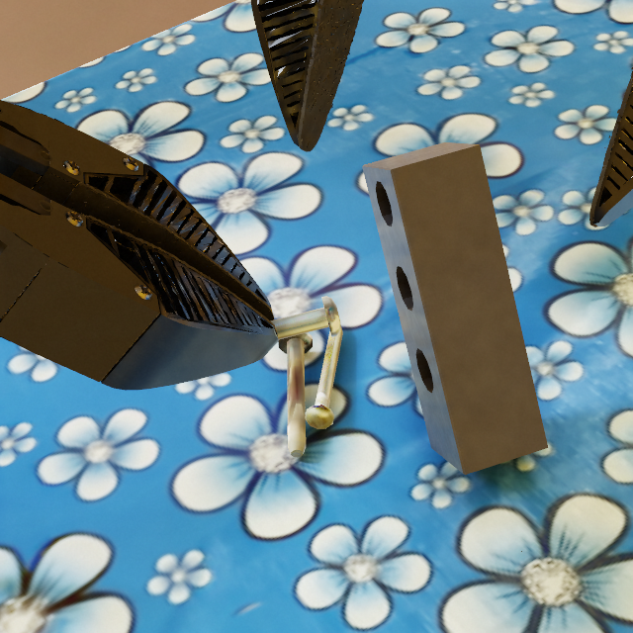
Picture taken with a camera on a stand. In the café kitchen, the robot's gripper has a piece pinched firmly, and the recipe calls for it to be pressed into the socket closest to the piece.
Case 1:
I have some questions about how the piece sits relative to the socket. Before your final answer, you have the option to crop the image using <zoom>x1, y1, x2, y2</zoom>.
<zoom>260, 210, 450, 400</zoom>
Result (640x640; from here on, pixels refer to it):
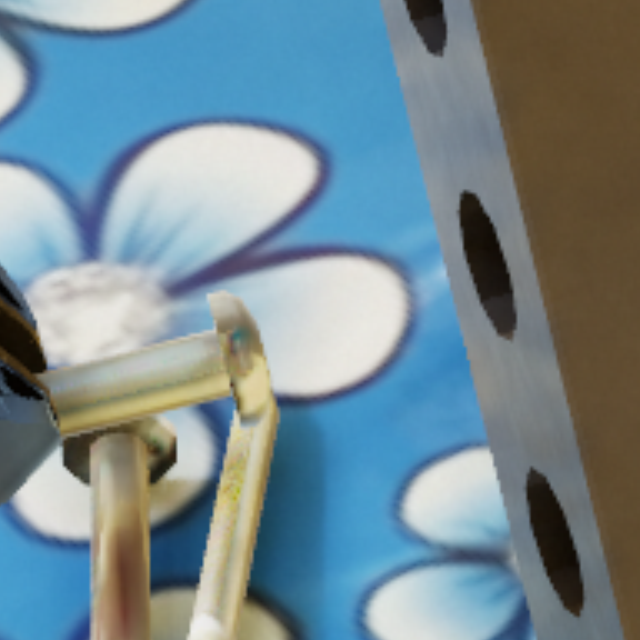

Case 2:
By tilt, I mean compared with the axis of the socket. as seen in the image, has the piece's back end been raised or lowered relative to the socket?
it's been raised.

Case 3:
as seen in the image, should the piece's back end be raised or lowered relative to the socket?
it should be lowered.

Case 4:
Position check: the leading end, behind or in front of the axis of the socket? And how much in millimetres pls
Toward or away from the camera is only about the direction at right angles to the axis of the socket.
behind, 1.3 mm

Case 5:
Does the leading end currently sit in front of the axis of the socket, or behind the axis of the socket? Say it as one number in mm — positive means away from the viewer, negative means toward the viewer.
1.3
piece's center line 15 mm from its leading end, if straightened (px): x=92, y=403
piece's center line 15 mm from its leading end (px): x=88, y=396
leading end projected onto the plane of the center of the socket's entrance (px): x=489, y=284
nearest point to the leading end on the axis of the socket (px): x=261, y=332
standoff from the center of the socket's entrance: 19.9 mm

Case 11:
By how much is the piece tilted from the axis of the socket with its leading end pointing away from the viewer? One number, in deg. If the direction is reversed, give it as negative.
-10

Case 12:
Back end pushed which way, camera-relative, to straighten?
Toward the camera.
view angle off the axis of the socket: 76°
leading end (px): x=264, y=351
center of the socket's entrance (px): x=487, y=265
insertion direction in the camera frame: [0.94, -0.28, 0.17]
